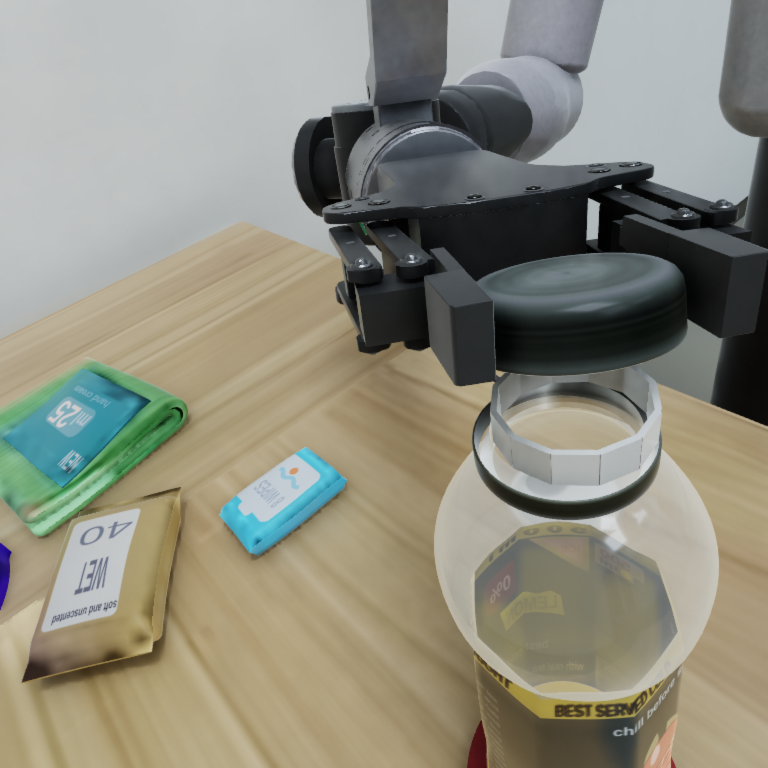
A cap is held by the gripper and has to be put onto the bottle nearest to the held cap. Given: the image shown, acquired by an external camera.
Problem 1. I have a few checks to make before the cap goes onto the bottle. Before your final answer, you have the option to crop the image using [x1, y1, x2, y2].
[350, 200, 710, 560]
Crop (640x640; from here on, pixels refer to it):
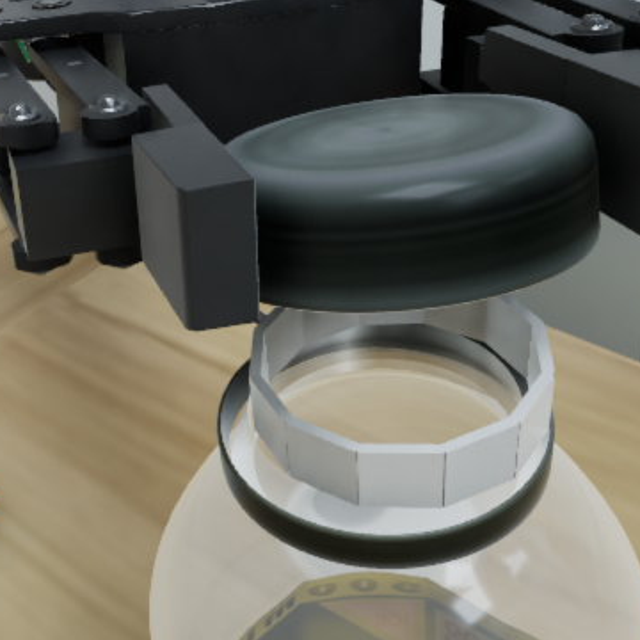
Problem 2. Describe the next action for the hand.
Tilt the cap's tail end 4° right and 17° toward the camera, pivoting on its bottom. Shift the cap 0.6 mm away from the camera. Then push it straight on.
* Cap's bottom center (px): (392, 244)
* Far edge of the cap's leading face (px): (395, 192)
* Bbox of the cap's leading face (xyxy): [208, 189, 599, 315]
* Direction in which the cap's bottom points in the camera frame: [0.18, 0.92, 0.35]
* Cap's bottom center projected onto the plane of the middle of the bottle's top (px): (392, 353)
